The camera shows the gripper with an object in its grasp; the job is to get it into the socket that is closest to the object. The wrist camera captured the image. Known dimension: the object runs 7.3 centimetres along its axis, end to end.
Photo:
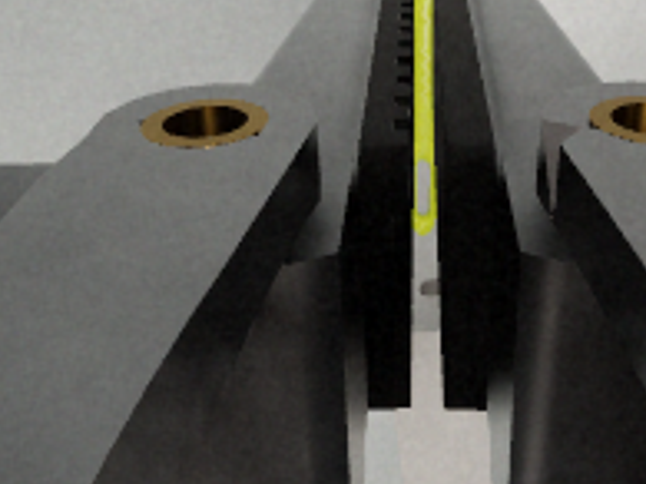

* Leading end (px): (422, 234)
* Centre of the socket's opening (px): (439, 287)
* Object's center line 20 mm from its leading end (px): (423, 104)
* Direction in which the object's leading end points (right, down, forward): [0.01, 0.91, 0.42]
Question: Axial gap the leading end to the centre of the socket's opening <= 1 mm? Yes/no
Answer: No
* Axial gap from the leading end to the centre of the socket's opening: 6.6 mm
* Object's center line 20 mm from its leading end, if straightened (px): (408, 104)
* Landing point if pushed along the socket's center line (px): (427, 273)
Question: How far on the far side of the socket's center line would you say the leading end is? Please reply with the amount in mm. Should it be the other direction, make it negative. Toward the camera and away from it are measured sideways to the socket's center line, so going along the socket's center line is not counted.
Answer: +4.0
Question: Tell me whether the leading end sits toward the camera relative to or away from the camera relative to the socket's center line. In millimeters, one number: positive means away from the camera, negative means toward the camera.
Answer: +4.0
